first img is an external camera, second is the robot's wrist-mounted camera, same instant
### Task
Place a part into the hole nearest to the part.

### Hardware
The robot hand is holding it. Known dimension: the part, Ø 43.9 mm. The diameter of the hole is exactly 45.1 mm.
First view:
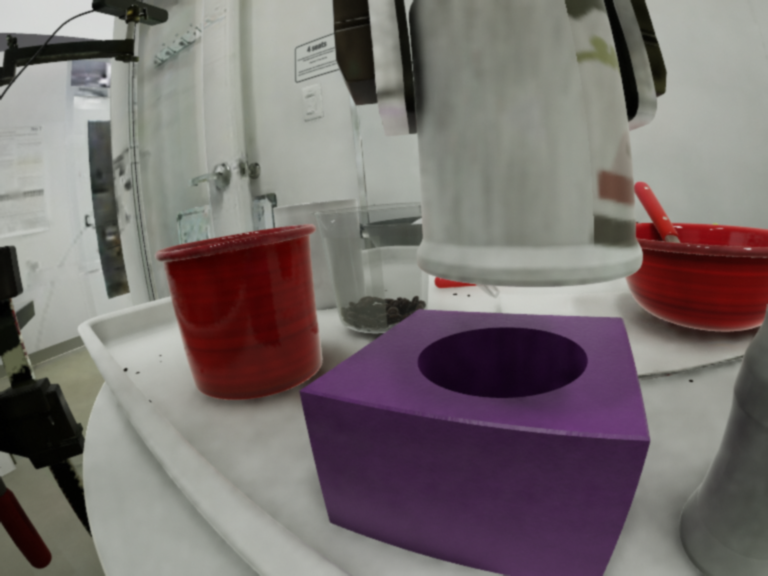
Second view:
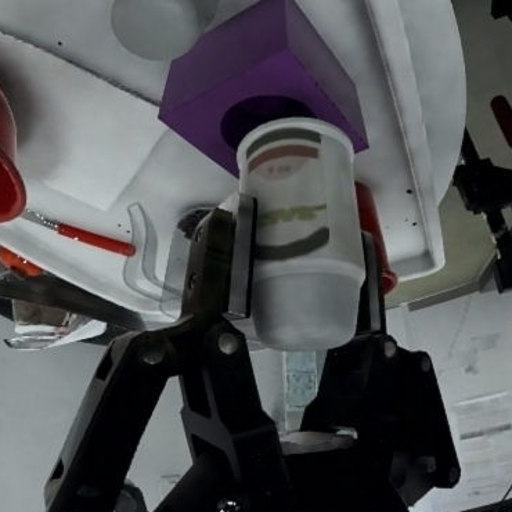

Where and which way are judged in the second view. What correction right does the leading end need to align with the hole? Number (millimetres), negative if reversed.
-10.3
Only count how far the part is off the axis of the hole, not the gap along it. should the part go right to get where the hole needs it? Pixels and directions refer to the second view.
no
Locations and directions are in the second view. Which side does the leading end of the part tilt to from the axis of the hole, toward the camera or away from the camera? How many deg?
away, 1 deg
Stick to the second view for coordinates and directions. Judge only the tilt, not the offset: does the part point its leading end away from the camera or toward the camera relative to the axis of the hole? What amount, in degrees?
away, 1 deg
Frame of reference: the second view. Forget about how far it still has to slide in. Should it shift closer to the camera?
No
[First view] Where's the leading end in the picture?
(529, 262)
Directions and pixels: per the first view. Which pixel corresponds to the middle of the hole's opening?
(502, 355)
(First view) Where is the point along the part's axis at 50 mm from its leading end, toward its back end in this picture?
(507, 15)
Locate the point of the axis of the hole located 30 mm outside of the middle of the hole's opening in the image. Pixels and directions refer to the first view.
(500, 240)
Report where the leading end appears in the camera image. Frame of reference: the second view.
(295, 155)
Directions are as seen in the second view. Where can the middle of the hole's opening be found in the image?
(269, 129)
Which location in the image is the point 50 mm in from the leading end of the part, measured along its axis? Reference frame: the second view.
(302, 281)
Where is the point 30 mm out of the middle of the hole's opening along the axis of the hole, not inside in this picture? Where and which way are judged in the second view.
(270, 185)
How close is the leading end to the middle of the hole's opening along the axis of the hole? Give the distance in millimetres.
27.9 mm
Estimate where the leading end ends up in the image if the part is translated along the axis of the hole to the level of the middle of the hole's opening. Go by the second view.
(291, 102)
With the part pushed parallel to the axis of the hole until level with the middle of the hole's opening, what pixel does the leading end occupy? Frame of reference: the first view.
(527, 391)
